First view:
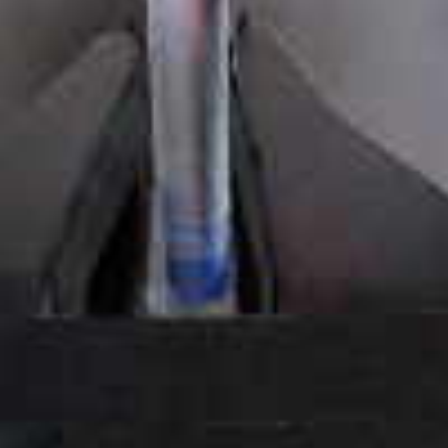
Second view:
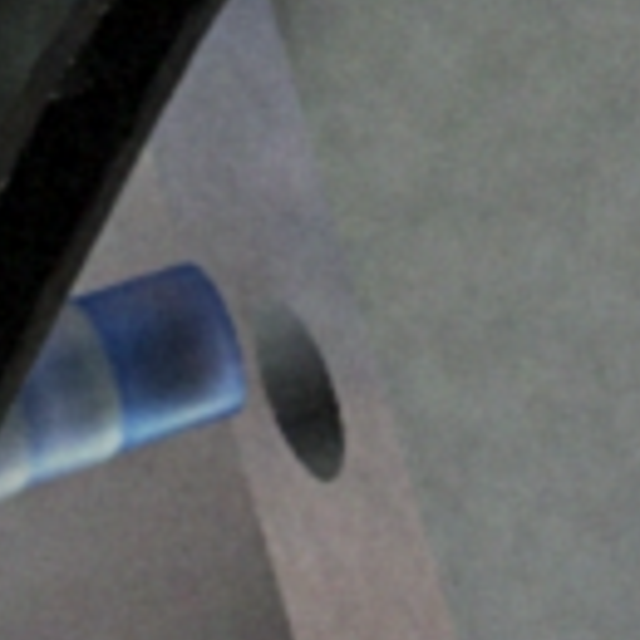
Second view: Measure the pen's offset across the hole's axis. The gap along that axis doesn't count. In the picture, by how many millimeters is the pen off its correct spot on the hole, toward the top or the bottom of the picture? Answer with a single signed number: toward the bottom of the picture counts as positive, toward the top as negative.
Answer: -3.6 mm
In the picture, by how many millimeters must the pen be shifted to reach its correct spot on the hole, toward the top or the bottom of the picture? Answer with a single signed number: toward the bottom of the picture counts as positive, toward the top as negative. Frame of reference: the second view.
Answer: +3.6 mm
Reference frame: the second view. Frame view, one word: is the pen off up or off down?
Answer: up
